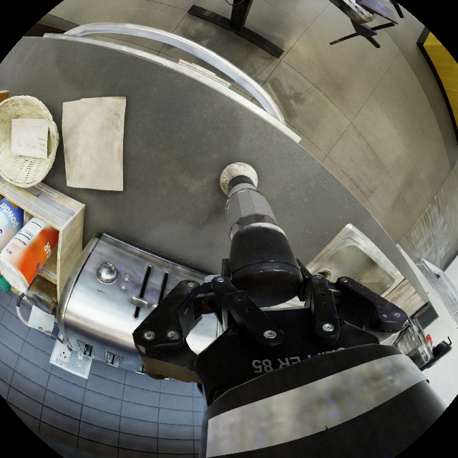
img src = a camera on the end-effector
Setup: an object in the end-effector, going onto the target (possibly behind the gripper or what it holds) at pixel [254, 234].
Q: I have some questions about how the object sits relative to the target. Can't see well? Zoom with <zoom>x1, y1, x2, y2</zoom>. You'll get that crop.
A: <zoom>190, 190, 320, 320</zoom>
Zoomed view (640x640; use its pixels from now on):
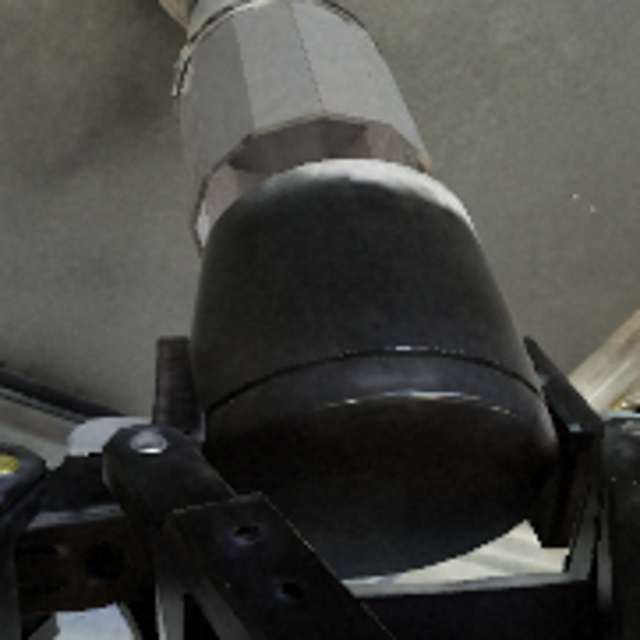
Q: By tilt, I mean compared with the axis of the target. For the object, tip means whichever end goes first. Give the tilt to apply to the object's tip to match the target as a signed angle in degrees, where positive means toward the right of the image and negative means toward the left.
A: -6°
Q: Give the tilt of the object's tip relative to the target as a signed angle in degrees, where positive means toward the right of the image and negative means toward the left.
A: +6°
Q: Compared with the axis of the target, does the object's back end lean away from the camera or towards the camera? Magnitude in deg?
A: away, 6°
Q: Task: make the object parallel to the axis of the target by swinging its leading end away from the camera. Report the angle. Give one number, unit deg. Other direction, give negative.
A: +6
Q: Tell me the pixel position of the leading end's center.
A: (338, 257)
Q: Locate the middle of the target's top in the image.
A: (317, 220)
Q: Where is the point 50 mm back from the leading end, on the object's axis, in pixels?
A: (366, 500)
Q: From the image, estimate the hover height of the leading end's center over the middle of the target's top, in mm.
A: 12 mm
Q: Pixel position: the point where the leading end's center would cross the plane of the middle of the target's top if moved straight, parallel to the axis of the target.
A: (327, 217)
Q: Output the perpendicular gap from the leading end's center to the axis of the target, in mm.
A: 2 mm
